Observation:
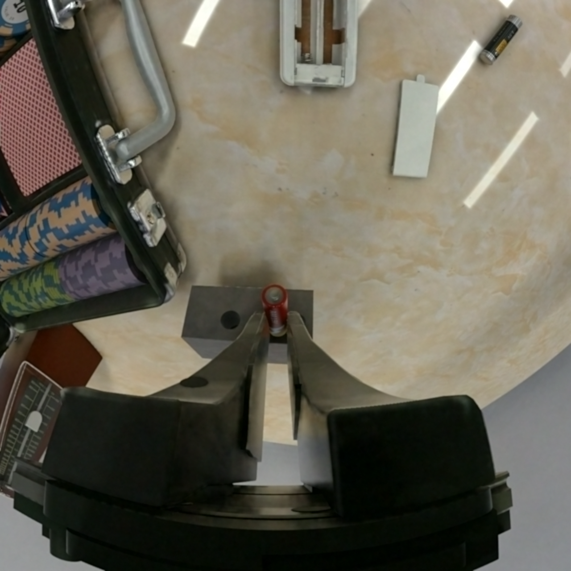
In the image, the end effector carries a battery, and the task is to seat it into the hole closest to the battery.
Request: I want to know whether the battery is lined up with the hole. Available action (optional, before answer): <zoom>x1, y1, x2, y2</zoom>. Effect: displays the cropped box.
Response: <zoom>230, 260, 330, 360</zoom>
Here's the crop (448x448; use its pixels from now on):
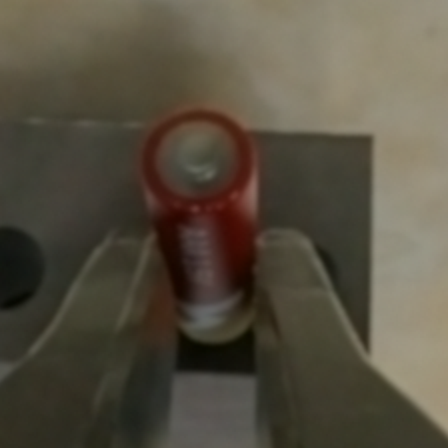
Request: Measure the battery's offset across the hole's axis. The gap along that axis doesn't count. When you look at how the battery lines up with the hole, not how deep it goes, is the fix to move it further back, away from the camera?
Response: Yes
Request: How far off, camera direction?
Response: 3.5 mm too close to the camera.
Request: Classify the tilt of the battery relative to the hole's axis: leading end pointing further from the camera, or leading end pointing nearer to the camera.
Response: Further
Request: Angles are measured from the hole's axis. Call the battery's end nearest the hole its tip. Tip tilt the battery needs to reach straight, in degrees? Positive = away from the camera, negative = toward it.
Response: -4°
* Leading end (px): (214, 303)
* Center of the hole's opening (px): (294, 282)
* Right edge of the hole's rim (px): (341, 280)
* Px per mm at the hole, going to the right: 8.2
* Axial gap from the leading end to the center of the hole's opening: 3.0 mm
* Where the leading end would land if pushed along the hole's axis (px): (215, 312)
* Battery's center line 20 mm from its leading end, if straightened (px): (206, 234)
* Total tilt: 4 deg
